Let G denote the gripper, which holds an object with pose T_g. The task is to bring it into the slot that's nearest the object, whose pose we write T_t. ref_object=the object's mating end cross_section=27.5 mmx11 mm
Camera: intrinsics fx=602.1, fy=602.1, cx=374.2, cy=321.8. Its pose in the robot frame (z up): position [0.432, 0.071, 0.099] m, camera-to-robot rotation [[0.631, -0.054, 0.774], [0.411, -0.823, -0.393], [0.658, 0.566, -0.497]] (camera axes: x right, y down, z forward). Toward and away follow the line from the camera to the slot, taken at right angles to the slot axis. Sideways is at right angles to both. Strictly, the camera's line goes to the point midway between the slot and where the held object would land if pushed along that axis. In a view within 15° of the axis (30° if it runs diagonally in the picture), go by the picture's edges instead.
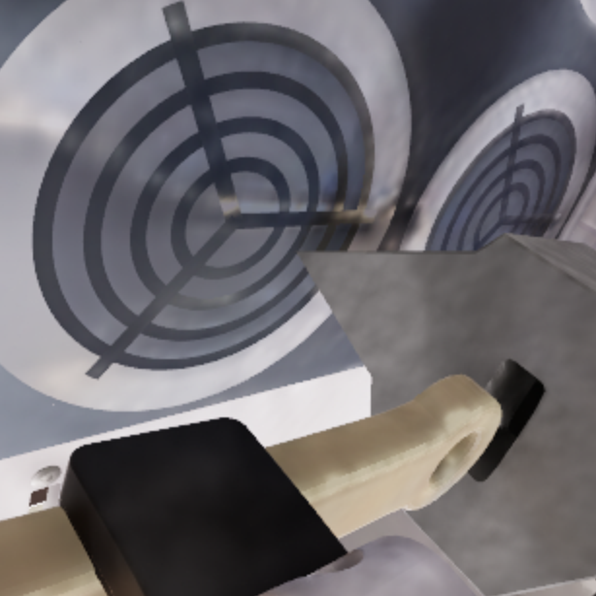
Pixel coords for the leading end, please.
(473, 428)
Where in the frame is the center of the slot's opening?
(494, 422)
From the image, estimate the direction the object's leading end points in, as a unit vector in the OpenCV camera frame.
[0.65, -0.05, 0.76]
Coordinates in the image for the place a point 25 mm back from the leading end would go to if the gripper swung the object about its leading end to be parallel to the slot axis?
(404, 455)
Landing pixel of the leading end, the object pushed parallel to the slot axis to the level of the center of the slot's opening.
(485, 424)
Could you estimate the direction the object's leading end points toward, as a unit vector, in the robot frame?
[1.00, 0.00, 0.02]
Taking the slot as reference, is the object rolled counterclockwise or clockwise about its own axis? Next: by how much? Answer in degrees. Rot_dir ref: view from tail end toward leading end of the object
Clockwise, 1 deg
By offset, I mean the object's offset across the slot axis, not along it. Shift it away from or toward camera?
Toward
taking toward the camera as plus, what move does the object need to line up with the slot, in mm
+2 mm
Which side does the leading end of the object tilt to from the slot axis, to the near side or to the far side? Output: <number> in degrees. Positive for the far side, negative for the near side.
-1
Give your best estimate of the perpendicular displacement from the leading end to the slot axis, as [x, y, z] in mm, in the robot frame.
[0.0, 1.8, 1.4]
